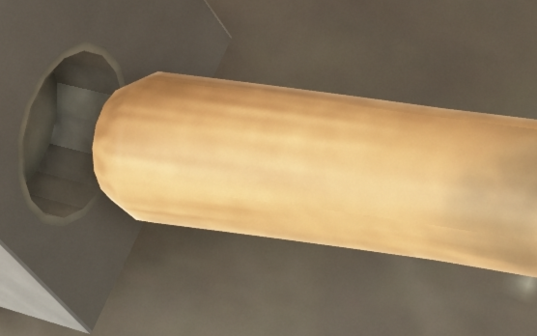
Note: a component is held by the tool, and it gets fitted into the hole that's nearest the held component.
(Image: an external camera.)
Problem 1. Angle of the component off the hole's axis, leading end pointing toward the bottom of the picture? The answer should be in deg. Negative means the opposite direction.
7

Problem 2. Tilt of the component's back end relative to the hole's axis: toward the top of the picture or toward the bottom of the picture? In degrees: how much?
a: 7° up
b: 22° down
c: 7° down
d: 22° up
a

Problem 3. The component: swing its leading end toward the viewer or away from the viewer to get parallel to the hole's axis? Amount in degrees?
1° toward

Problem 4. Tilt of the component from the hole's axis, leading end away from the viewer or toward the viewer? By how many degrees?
1° away

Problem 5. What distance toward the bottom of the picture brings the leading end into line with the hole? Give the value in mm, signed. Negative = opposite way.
0.5

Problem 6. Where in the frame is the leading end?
(125, 144)

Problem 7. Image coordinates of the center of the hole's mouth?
(74, 134)

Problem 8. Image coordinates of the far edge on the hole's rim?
(119, 145)

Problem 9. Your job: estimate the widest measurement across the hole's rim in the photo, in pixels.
169

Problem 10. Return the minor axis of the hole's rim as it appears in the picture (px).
95

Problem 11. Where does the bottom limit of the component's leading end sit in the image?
(116, 206)

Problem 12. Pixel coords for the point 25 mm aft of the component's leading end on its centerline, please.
(240, 154)

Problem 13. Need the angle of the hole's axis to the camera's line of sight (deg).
56

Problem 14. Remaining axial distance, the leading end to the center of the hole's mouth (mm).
11.6 mm

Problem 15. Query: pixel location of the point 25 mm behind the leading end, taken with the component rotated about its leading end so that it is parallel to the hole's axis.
(238, 172)

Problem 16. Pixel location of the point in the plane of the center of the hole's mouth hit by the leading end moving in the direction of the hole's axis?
(75, 131)

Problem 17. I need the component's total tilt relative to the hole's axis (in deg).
7
